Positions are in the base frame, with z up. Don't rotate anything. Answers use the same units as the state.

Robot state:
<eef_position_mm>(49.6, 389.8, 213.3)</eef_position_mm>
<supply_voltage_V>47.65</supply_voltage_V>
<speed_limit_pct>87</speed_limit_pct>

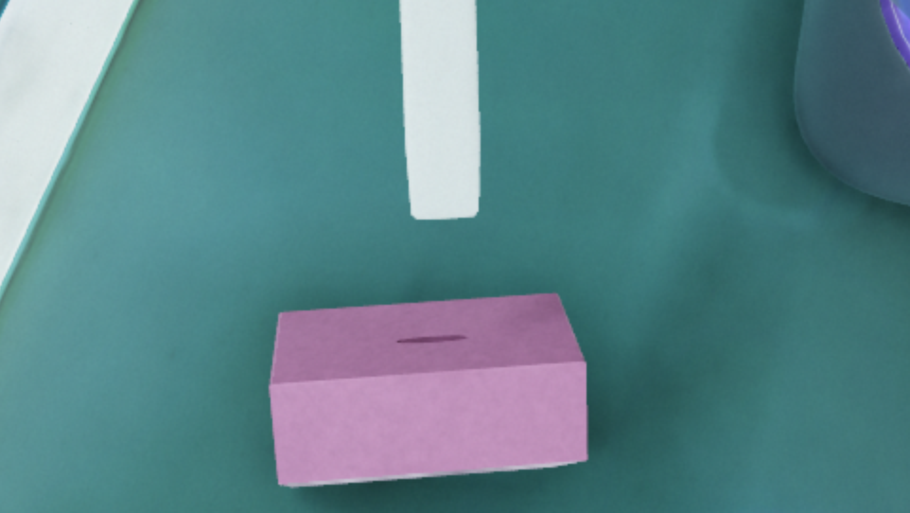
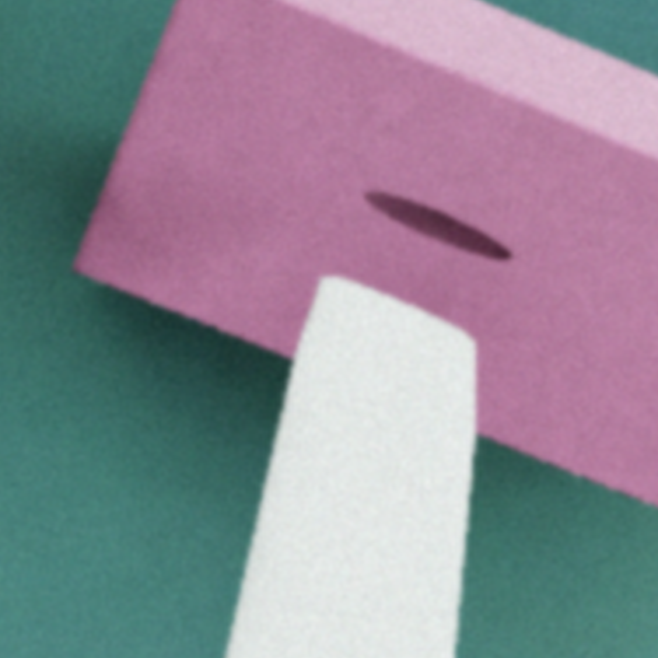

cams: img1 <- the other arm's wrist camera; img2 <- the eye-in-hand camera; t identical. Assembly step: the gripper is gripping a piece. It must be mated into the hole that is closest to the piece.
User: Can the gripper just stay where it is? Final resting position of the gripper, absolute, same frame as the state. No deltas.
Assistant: (49.6, 389.8, 213.3)
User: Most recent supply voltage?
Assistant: 47.65 V
